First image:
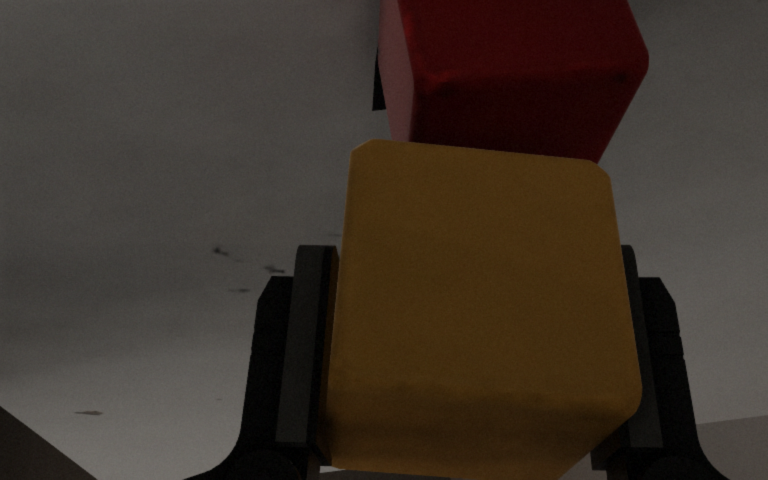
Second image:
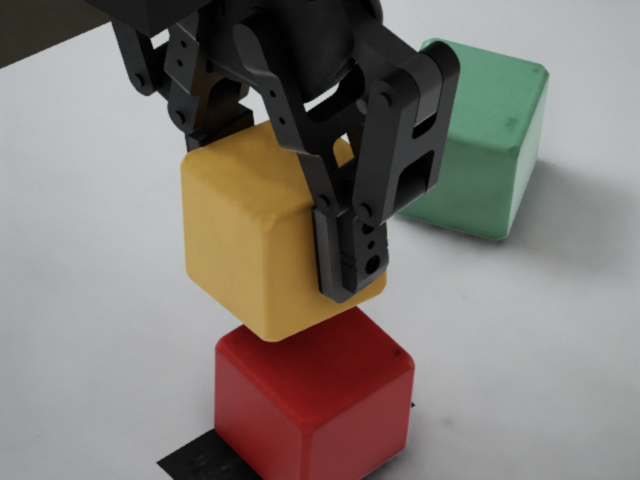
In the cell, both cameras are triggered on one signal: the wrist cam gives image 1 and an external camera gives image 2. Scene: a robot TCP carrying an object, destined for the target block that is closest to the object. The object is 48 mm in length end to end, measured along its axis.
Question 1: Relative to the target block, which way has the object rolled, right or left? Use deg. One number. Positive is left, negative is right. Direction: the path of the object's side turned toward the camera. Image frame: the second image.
4

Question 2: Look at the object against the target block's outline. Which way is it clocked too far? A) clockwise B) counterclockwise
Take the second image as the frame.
A

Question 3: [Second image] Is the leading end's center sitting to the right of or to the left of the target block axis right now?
left

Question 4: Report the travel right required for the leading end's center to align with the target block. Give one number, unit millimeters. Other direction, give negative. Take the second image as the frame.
10.6

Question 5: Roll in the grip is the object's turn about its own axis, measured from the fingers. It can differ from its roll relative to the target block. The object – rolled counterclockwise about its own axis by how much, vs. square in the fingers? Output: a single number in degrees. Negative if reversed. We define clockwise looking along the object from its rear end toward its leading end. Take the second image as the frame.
-8

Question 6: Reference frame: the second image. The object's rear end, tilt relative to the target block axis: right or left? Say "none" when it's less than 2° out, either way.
left

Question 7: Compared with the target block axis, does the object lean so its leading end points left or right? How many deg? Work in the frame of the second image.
right, 3°

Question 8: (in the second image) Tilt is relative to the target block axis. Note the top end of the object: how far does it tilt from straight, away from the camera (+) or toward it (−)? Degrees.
12°

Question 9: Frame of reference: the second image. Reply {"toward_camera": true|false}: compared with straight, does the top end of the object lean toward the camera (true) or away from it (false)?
{"toward_camera": false}

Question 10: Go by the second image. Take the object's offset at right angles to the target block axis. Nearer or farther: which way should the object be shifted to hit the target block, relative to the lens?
Nearer
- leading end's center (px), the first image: [459, 217]
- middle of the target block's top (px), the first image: [515, 144]
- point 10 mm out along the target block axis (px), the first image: [526, 182]
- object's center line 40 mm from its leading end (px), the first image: [461, 400]
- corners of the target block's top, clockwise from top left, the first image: [418, 86], [656, 63], [588, 187], [404, 208]
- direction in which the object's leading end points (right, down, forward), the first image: [0.05, -0.84, 0.54]
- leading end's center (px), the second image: [286, 285]
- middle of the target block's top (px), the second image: [315, 349]
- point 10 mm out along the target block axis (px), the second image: [316, 329]
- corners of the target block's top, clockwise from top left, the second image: [212, 339], [323, 272], [418, 359], [306, 430]
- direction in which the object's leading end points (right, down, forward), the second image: [0.01, 0.82, 0.58]
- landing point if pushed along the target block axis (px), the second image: [284, 319]
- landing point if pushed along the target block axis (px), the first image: [444, 151]

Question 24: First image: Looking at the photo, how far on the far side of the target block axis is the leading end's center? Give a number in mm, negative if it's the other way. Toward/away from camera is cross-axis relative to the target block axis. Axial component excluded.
-4.8
